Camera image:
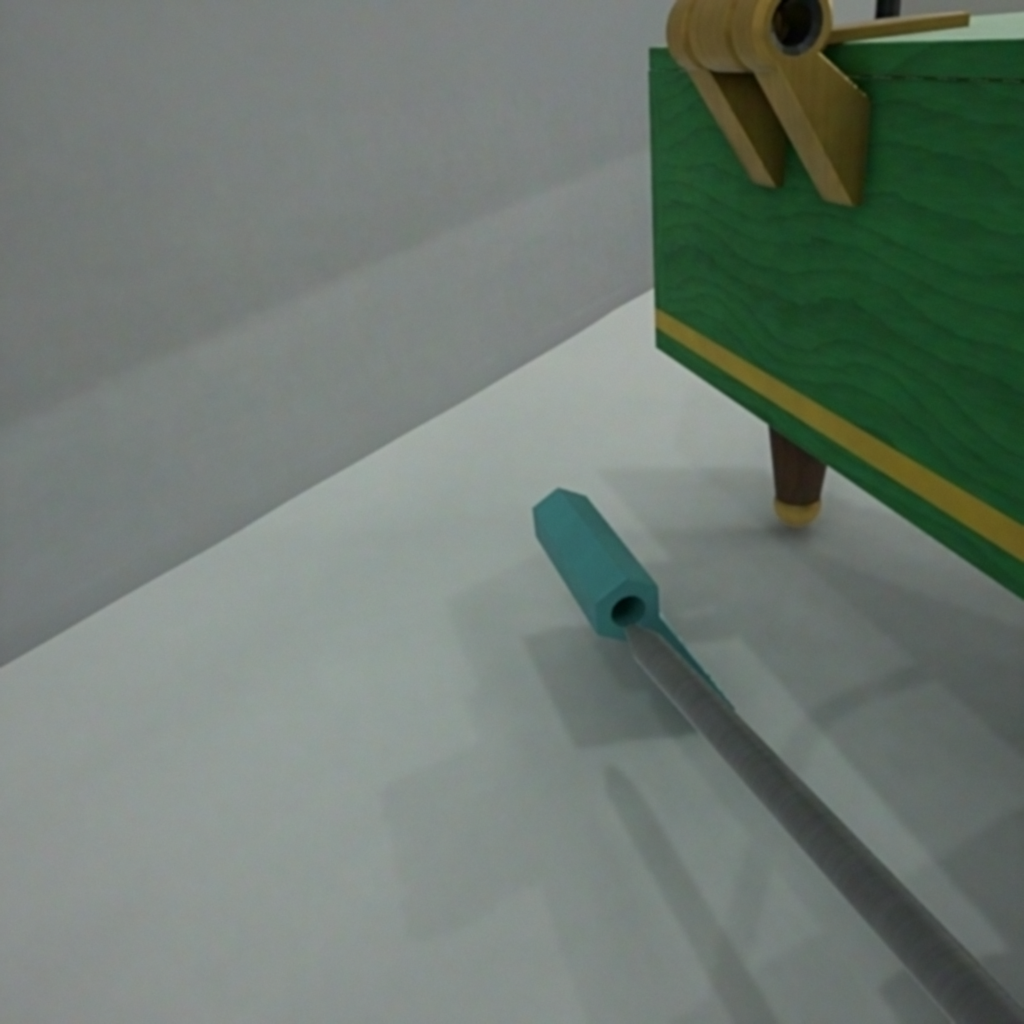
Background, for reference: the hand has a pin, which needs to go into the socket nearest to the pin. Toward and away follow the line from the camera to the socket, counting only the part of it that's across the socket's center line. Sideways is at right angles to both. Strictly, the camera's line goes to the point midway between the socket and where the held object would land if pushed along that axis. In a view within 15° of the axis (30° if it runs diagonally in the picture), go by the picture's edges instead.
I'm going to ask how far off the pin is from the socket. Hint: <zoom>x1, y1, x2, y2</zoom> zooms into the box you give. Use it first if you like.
<zoom>540, 560, 710, 730</zoom>
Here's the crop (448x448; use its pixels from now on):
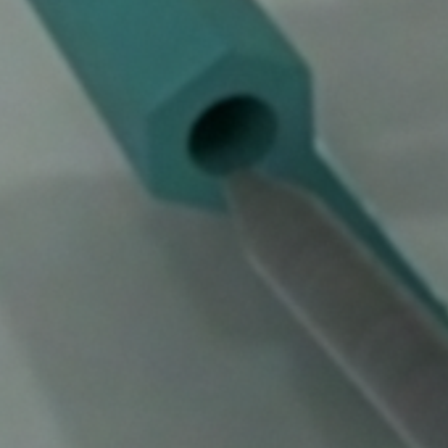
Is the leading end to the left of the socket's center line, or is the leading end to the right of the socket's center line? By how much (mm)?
Left, 1.4 mm
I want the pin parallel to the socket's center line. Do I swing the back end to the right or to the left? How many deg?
Left, 5°
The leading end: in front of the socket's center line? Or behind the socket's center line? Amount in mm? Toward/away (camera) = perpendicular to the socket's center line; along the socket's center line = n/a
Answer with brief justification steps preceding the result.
Leading end at (240, 182), socket at (232, 135)
Gap along the axis ≈ 7.2 mm
Pushed straight in, it lands at (201, 126)
Its miss has a component of 25.6 px toward the viewer
Scale that way ≈ 11.16 px/mm
Offset = 25.6 / 11.16 = 2.3 mm
Final answer: In front, 2.3 mm
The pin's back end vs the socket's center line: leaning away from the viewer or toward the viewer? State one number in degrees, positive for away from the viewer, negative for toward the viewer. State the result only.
-4
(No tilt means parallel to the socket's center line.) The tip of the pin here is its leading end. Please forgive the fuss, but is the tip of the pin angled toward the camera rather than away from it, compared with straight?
No
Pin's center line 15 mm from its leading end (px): (341, 291)
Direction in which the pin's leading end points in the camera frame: [-0.30, -0.33, 0.90]
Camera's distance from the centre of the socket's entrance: 17.0 cm
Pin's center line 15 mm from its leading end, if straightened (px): (332, 315)
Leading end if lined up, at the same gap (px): (272, 192)
